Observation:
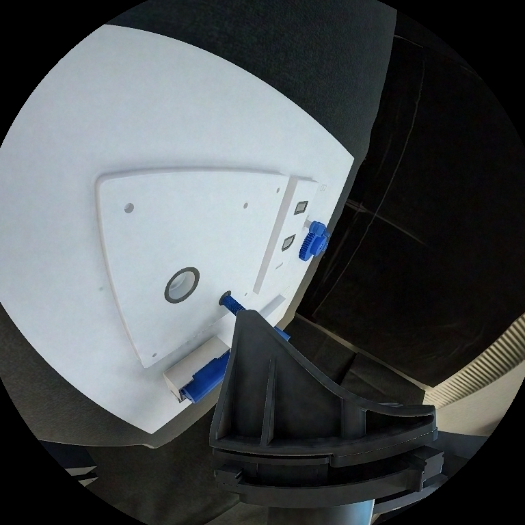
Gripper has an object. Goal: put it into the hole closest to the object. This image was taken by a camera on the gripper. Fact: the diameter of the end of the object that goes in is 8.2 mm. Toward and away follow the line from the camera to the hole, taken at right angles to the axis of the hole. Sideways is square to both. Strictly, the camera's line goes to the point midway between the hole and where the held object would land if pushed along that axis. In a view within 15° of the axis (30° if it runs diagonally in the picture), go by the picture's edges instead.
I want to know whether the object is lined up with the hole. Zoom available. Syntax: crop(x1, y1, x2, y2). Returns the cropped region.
crop(190, 260, 290, 360)
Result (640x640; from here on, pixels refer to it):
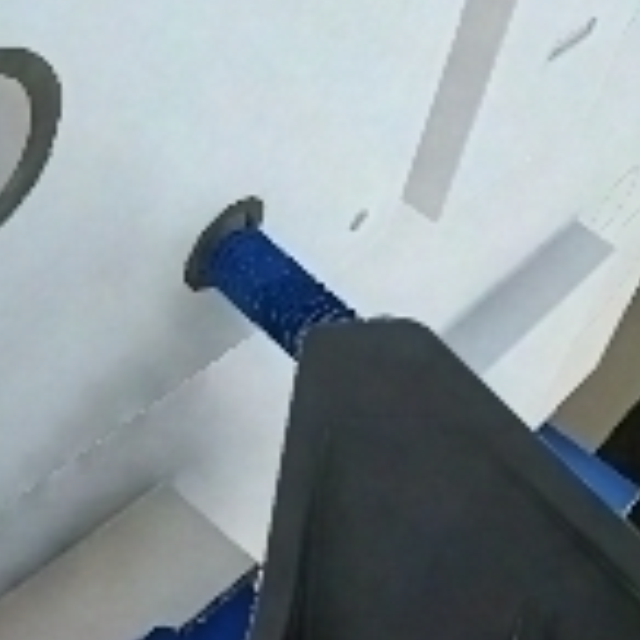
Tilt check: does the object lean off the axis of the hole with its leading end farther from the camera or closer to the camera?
Farther
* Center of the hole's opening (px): (224, 244)
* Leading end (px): (233, 255)
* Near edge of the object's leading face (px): (217, 241)
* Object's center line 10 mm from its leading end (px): (291, 306)
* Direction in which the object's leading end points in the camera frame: [-0.71, -0.45, 0.54]
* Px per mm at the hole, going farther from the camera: 3.7
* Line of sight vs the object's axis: 56°
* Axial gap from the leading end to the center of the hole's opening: 0.0017 m
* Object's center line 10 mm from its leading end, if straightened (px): (300, 308)
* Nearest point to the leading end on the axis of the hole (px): (235, 252)
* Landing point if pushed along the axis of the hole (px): (223, 246)
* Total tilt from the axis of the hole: 11°
